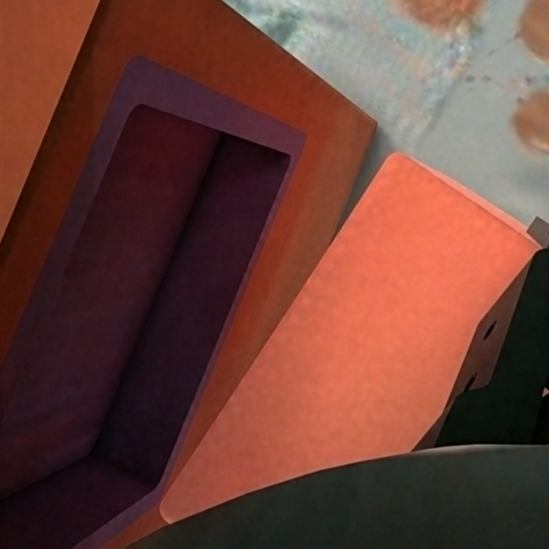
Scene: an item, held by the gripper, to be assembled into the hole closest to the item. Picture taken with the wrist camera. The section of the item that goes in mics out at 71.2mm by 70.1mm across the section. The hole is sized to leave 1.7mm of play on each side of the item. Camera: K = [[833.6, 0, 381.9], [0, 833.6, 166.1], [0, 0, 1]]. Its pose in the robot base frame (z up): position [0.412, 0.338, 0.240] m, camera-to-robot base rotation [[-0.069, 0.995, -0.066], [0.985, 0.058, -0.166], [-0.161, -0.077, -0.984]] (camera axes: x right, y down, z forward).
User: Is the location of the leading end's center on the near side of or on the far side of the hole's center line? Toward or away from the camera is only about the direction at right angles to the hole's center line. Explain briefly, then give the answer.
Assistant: Leading end at (325, 309), hole at (148, 344)
Gap along the axis ≈ 19.4 mm
Pushed straight in, it lands at (240, 271)
Its miss has a component of 49.3 px to the far side
Scale that way ≈ 1.67 px/mm
Offset = 49.3 / 1.67 = 29.5 mm
Answer: Far side
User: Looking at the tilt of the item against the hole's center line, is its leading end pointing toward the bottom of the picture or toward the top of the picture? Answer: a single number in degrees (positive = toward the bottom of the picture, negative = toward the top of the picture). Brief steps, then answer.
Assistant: Leading end at (325, 309)
20 mm back along its center line: (407, 369)
If it were straight, that would be at (417, 350)
The difference has a component of 21.4 px toward the bottom of the picture
At about 5.2 px/mm, that's 21.4 / 5.2 = 4.1 mm
Its back end leans asin(4.1 / 20) = 12° that way, so its leading end points toward the top of the picture
Answer: -12
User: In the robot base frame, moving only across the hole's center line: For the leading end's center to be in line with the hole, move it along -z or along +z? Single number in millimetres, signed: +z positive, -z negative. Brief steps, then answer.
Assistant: Move toward the bottom of the picture ≈ 18.4 mm, along [0.92, -0.31, 0.23]
Move to the far side ≈ -29.5 mm, along [0.22, -0.07, -0.97]
z: 18.4 × 0.23 + -29.5 × -0.97 = 32.8 mm
Answer: 32.8
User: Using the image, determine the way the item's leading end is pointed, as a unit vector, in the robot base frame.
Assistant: [-0.50, -0.86, -0.02]
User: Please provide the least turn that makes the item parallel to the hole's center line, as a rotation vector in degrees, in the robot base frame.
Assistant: [-1, 0, 12]
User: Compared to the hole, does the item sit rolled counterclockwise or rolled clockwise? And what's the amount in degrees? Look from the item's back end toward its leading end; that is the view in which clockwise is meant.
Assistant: Counterclockwise, 1 degree
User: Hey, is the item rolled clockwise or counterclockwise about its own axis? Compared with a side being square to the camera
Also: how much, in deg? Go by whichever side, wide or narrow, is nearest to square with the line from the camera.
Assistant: Counterclockwise, 13 degrees
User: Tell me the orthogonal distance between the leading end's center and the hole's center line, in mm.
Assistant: 34.8 mm
